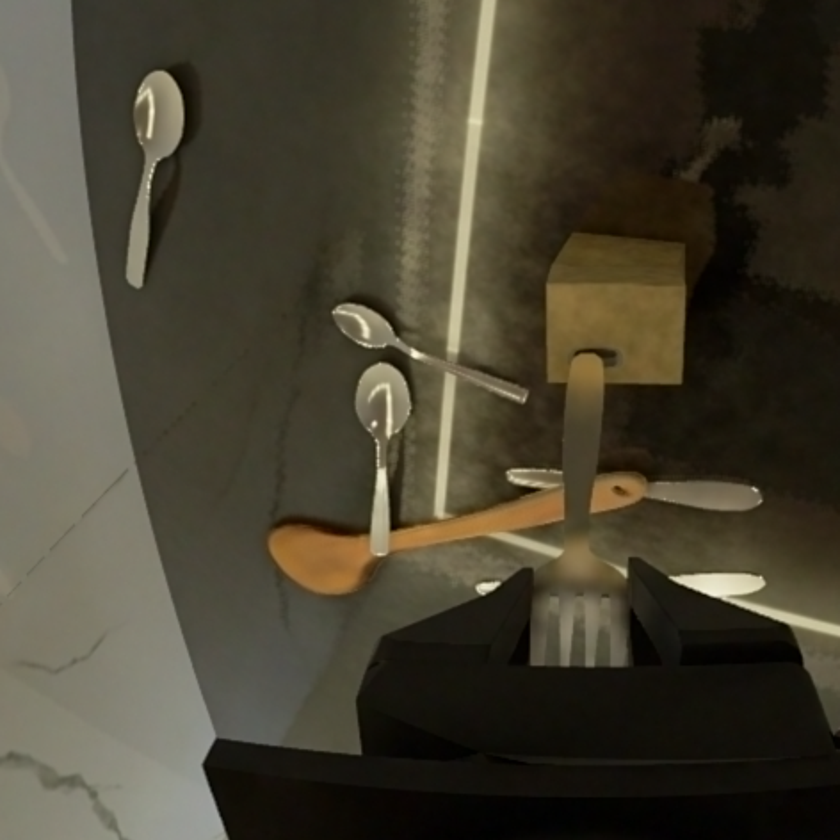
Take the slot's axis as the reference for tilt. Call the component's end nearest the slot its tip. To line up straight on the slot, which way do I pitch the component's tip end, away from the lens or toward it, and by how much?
Away from the lens, 13°
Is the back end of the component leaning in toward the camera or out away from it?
away
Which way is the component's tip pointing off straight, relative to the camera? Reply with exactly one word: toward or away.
toward
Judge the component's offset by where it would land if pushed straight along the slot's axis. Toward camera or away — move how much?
3 mm away from the camera.
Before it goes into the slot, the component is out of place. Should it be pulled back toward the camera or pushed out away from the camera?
Pushed out
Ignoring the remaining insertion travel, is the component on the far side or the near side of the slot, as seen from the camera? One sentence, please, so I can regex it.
It is on the near side.
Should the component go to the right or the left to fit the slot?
It should go to the right.
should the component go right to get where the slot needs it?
yes
